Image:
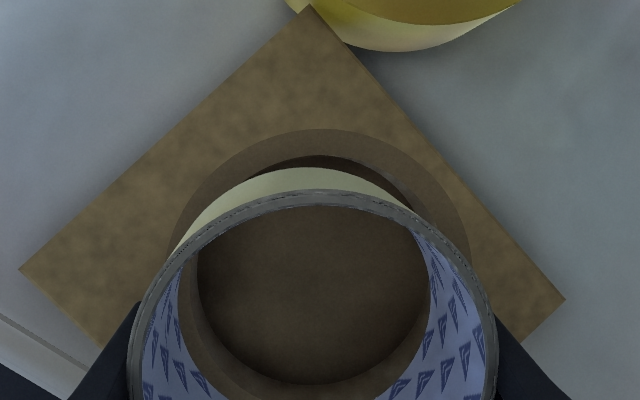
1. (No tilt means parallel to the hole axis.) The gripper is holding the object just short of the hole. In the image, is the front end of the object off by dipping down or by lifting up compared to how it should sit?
up

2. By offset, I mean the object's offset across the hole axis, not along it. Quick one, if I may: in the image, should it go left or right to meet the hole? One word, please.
right

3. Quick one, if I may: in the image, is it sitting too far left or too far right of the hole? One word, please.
left

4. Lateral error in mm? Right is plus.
-7 mm

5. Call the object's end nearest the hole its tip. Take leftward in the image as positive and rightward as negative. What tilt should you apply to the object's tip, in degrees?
1.7°

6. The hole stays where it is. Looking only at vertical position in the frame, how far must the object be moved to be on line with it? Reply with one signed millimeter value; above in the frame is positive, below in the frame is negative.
+1 mm
